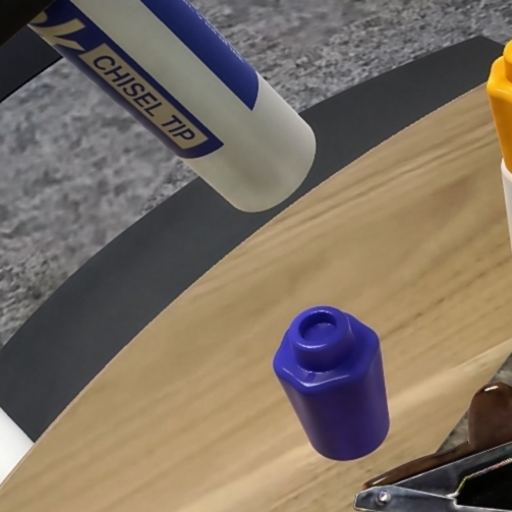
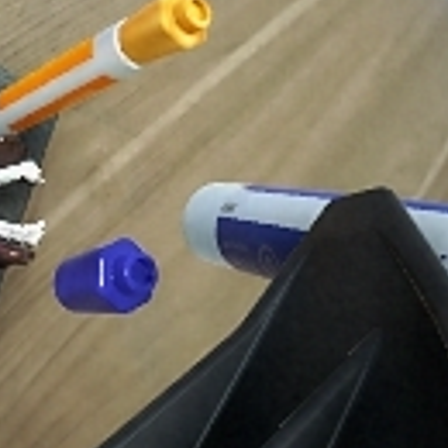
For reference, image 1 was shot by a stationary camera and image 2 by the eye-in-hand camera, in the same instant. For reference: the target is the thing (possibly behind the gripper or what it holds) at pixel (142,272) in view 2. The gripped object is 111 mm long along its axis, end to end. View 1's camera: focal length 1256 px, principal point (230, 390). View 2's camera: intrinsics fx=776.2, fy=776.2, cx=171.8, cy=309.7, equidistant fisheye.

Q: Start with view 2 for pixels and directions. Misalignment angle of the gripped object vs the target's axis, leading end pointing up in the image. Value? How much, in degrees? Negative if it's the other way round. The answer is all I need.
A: 11
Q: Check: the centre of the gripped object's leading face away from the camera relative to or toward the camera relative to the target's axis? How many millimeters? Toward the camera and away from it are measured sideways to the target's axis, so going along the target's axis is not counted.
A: Toward, 1.6 mm
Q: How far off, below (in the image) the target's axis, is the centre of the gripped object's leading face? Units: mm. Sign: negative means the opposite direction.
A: -7.6
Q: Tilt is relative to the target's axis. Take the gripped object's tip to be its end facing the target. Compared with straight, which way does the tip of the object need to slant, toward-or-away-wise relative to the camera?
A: Toward the camera
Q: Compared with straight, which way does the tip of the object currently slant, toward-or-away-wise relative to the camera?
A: Away from the camera
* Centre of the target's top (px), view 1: (317, 326)
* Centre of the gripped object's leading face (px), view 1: (270, 165)
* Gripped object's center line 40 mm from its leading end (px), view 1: (110, 12)
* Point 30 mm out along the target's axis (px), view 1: (278, 197)
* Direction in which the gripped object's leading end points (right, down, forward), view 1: [0.58, 0.40, 0.71]
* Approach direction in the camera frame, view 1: [0.26, 0.64, 0.72]
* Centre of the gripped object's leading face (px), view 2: (217, 222)
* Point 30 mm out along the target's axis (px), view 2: (228, 255)
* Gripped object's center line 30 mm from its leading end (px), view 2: (291, 236)
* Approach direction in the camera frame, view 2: [-0.66, 0.08, 0.75]
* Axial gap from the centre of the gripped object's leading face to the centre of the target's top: 30.5 mm
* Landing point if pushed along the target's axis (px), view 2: (131, 243)
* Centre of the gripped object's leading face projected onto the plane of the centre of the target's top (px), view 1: (310, 296)
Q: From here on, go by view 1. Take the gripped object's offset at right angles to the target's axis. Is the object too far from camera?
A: Yes
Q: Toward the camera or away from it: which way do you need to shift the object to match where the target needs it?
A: Toward
